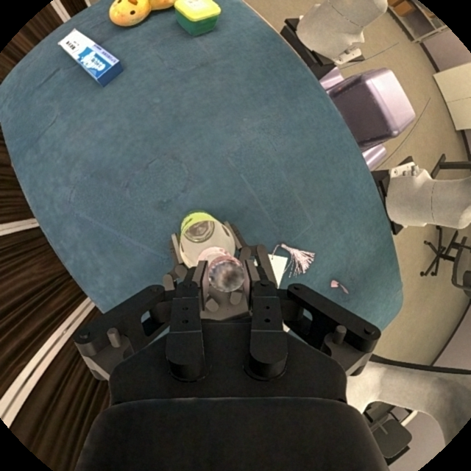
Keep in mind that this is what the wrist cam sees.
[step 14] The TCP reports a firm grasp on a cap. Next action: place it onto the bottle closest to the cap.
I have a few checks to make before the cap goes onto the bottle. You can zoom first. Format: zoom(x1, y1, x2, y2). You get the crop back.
zoom(180, 210, 280, 310)
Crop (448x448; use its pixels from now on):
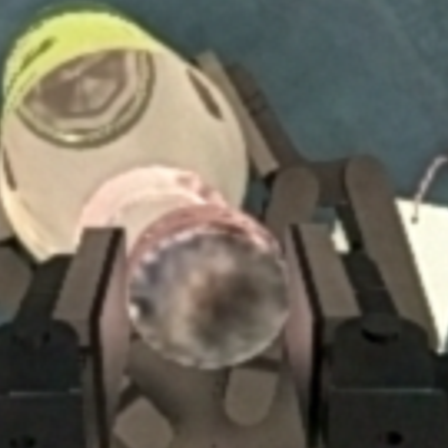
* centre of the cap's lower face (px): (205, 278)
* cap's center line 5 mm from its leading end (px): (205, 291)
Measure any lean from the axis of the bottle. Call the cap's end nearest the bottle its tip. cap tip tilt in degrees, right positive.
10
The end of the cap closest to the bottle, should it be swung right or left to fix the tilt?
It should be swung left.
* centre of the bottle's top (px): (162, 256)
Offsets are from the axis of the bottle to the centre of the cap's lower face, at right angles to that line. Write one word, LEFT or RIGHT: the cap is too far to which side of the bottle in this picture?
RIGHT
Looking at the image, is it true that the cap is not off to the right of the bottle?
No
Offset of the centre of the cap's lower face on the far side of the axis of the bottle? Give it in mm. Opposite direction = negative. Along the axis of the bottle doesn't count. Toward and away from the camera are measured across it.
2
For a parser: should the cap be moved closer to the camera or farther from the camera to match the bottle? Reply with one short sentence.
It should be moved closer to the camera.
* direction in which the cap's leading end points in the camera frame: [-0.04, -0.27, 0.96]
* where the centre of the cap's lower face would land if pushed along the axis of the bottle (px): (196, 255)
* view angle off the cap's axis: 26°
